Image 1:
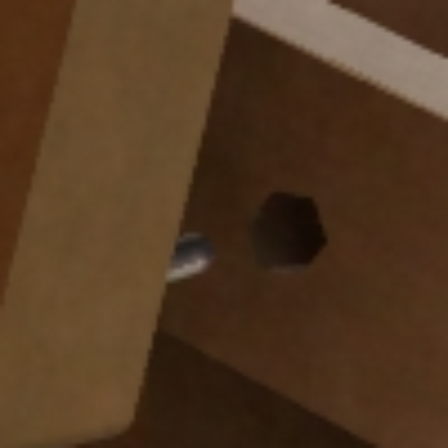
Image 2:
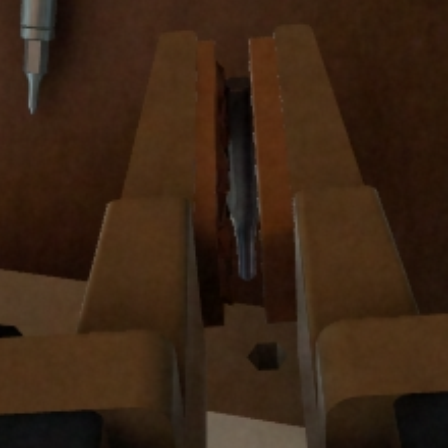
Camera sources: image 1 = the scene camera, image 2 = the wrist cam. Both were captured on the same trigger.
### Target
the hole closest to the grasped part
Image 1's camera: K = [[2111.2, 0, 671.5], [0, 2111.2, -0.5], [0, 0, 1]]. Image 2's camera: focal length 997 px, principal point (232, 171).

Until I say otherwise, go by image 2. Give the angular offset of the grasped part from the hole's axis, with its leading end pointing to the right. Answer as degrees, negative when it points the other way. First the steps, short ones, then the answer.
Leading end at (247, 276)
20 mm back along its center line: (241, 142)
If it were straight, that would be at (238, 155)
The difference has a component of 3.3 px to the right
At about 8.32 px/mm, that's 3.3 / 8.32 = 0.4 mm
Its back end leans asin(0.4 / 20) = 1° that way, so its leading end points to the left
Answer: -1
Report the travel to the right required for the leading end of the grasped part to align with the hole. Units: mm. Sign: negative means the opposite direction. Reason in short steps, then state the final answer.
Leading end at (247, 276), hole at (267, 356)
Gap along the axis ≈ 15.1 mm
Pushed straight in, it lands at (253, 354)
Its miss has a component of 14.3 px to the left
Scale that way ≈ 7.12 px/mm
Offset = 14.3 / 7.12 = 2.0 mm
Answer: +2.0
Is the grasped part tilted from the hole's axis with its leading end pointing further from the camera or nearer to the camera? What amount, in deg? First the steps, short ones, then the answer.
Leading end at (247, 276)
20 mm back along its center line: (241, 142)
If it were straight, that would be at (238, 155)
The difference has a component of 14.3 px further from the camera
At about 4.98 px/mm, that's 14.3 / 4.98 = 2.9 mm
Its back end leans asin(2.9 / 20) = 8° that way, so its leading end points nearer to the camera
Answer: 8 deg nearer
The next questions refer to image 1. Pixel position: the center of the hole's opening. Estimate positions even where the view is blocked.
(286, 233)
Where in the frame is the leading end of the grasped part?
(200, 251)
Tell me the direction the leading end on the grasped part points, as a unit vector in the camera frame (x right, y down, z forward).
[0.30, -0.05, 0.95]
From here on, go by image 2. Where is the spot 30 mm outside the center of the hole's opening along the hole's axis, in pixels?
(257, 190)
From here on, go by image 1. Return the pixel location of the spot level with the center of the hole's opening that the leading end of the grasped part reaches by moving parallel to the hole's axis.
(313, 246)
